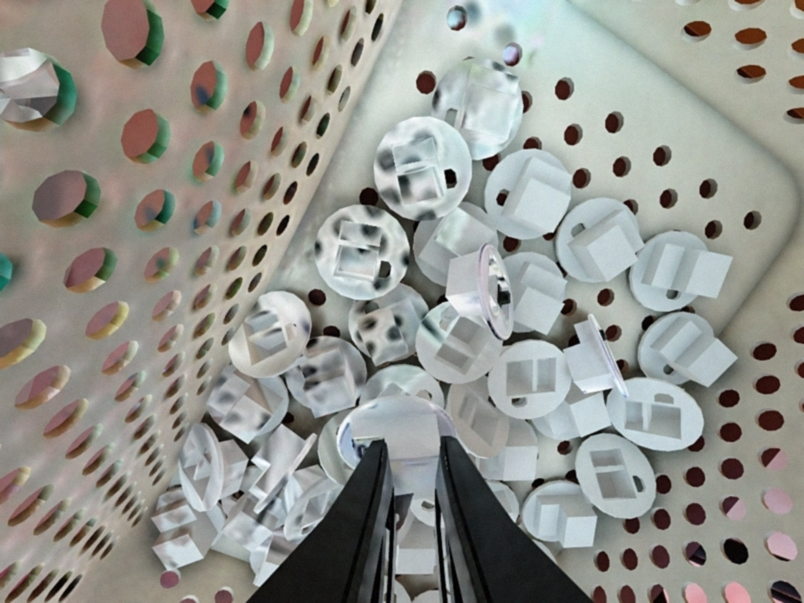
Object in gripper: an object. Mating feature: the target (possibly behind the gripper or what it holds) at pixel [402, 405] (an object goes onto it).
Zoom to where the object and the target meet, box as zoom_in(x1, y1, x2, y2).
zoom_in(160, 253, 510, 603)
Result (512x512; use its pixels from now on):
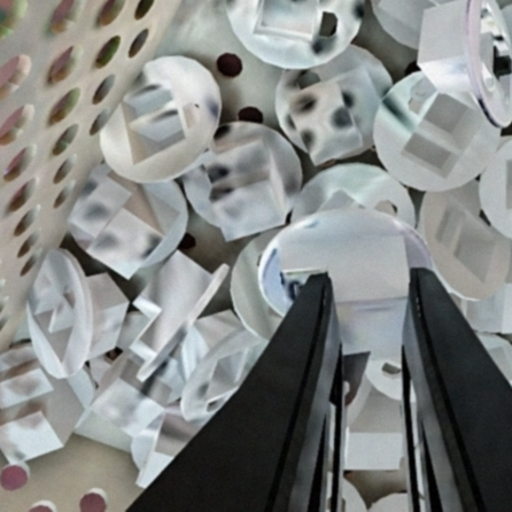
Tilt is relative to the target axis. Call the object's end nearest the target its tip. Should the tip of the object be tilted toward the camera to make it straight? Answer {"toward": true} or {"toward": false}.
{"toward": false}
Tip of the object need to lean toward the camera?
No
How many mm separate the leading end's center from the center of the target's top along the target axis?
35 mm
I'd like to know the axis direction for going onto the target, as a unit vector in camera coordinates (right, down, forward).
[-0.06, -0.22, 0.97]
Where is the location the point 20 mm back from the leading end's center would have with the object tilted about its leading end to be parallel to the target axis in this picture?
(350, 339)
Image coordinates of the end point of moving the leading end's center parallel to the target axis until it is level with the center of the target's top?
(339, 188)
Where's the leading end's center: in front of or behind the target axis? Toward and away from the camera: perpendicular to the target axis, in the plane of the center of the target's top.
In front
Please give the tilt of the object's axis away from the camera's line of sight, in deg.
49.0 degrees
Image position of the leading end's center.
(345, 266)
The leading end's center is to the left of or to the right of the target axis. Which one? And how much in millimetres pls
Left, 3 mm
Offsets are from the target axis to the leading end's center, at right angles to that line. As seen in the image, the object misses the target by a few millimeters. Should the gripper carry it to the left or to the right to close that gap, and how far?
To the right, 3 mm
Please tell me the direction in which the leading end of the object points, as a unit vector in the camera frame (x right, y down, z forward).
[-0.07, -0.48, 0.88]
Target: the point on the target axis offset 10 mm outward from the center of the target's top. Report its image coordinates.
(356, 243)
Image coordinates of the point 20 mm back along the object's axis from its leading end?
(351, 364)
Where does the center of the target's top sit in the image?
(353, 223)
